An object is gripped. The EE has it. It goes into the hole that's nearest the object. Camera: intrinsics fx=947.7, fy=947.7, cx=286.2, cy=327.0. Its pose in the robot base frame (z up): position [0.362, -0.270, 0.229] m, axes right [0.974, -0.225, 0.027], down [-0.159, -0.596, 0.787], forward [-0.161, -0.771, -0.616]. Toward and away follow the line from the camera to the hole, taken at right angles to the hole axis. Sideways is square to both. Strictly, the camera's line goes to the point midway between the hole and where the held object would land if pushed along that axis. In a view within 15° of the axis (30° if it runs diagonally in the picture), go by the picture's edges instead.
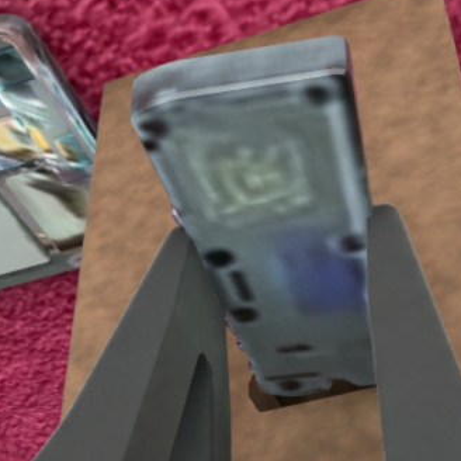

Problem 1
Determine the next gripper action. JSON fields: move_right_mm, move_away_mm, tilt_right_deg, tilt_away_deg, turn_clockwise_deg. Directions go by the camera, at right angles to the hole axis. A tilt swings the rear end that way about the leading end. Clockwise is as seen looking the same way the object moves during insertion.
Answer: {"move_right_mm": 0.4, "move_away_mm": 2.0, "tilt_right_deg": -5, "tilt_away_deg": 10, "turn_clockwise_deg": -3}
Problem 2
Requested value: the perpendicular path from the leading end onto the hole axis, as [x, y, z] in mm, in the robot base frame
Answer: [-0.3, 0.0, -2.0]
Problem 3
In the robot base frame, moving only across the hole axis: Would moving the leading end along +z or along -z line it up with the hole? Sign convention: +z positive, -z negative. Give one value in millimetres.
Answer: -2.0
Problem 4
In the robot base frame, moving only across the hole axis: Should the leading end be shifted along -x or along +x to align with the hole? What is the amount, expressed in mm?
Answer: 0.3 mm -x
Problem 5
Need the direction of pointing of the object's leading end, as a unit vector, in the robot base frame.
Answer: [-0.03, -0.99, -0.13]
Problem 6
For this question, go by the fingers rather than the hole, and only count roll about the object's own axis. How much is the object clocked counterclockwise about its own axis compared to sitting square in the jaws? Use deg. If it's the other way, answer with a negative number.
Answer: 1
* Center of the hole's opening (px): (329, 372)
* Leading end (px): (330, 380)
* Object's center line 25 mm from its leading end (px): (302, 295)
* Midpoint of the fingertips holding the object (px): (290, 244)
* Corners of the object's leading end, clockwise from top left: (272, 373), (389, 361), (391, 388), (272, 399)
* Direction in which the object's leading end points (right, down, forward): [0.19, 0.49, 0.85]
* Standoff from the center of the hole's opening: 0.8 mm
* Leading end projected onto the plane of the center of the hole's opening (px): (332, 383)
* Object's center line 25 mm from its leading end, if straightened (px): (276, 280)
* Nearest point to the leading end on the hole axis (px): (328, 370)
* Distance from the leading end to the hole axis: 2.0 mm
